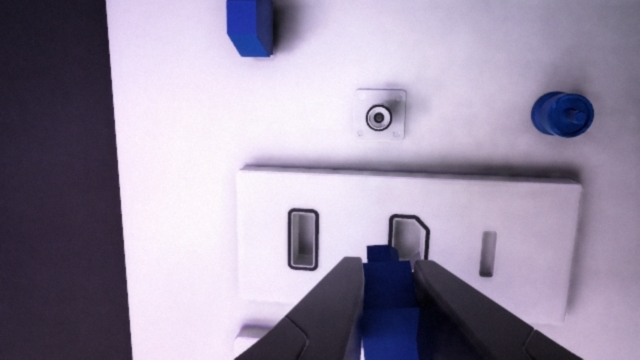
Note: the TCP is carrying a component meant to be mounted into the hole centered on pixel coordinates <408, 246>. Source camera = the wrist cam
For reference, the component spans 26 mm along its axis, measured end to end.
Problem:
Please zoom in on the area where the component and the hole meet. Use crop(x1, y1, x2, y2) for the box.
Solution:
crop(270, 70, 560, 360)
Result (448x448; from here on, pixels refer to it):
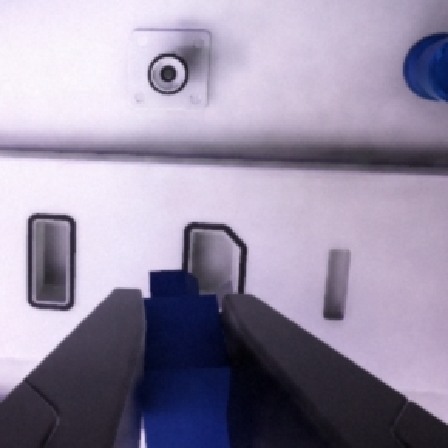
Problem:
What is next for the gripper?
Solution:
Tilt the component's tail end 3 deg left and 15 deg to the near side, pivoting on its leading end. Shift the component 7.9 mm right and 7.2 mm to the far side. Then guide it straight in.
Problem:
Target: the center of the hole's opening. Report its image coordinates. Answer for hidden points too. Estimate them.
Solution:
(213, 272)
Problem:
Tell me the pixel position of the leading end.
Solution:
(175, 309)
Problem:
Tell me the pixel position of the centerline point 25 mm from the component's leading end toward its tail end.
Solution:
(186, 420)
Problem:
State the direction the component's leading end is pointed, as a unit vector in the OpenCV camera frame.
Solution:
[0.06, -0.44, 0.89]
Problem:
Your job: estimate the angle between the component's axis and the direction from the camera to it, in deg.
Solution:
38 deg
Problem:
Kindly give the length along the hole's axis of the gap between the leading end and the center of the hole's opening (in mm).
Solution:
38.1 mm
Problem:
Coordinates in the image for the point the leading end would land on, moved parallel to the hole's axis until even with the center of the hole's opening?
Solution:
(175, 243)
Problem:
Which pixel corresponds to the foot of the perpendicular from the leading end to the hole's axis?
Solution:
(225, 347)
